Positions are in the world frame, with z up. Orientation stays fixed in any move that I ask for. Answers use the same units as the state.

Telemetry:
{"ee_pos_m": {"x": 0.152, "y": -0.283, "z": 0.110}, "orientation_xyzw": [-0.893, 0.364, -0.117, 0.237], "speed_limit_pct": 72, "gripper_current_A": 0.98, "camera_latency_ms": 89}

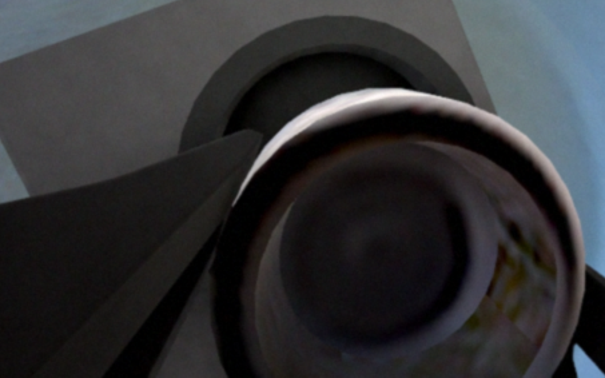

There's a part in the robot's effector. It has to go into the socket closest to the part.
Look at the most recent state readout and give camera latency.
89 ms
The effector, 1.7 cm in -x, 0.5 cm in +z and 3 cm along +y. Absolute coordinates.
{"x": 0.135, "y": -0.253, "z": 0.115}
